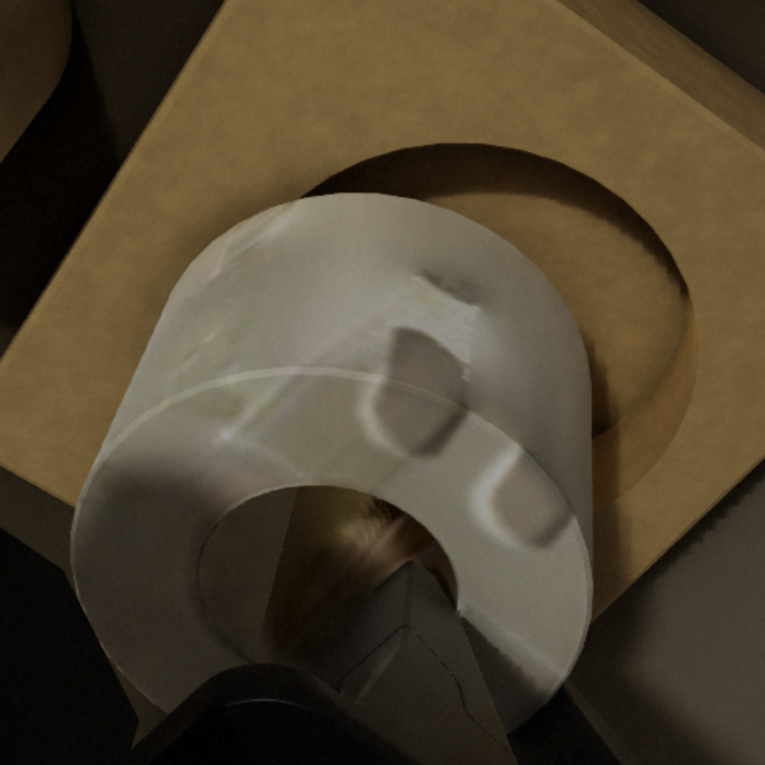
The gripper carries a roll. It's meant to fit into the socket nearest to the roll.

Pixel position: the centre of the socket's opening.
(462, 360)
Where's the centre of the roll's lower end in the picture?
(369, 393)
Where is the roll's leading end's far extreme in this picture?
(347, 561)
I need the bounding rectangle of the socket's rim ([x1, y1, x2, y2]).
[233, 143, 698, 543]
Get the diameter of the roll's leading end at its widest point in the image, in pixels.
439
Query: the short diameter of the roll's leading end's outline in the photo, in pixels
365
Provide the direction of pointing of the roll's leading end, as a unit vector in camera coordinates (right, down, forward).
[0.10, -0.56, 0.82]
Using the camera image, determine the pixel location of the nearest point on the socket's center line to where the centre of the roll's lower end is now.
(459, 387)
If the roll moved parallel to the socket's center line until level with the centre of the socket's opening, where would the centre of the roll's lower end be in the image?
(375, 366)
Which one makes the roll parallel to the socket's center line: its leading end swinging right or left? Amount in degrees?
1° left
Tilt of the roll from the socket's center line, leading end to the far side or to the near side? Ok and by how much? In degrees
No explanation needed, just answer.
1° to the near side
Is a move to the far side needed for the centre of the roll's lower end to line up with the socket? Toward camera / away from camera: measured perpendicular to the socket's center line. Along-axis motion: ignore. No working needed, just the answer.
no
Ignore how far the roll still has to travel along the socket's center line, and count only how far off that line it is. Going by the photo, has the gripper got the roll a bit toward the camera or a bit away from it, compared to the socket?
A bit away from the camera, 3 mm.
